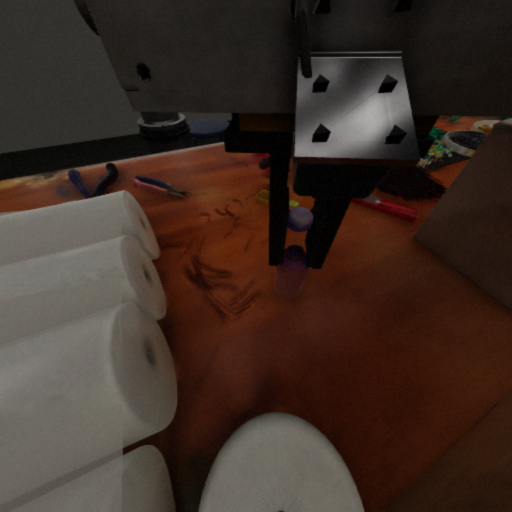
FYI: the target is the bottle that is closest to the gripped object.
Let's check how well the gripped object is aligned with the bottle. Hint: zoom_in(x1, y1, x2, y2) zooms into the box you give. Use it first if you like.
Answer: zoom_in(250, 180, 350, 280)
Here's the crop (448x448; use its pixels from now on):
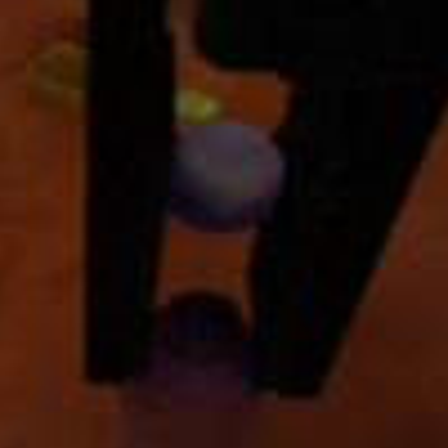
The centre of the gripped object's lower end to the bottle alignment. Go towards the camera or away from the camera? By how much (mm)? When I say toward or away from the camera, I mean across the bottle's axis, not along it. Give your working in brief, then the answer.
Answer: Bottom at (217, 189), bottle at (203, 318)
Gap along the axis ≈ 17.9 mm
Pushed straight on, it lands at (200, 271)
Its miss has a component of 45.8 px away from the camera
Scale that way ≈ 4.35 px/mm
Offset = 45.8 / 4.35 = 10.5 mm
Answer: Towards, 10.5 mm
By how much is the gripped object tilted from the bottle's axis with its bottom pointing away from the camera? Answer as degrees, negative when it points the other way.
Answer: 21
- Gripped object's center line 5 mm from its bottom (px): (222, 172)
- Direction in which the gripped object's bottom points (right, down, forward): [0.05, 0.33, 0.94]
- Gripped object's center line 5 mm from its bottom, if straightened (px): (222, 163)
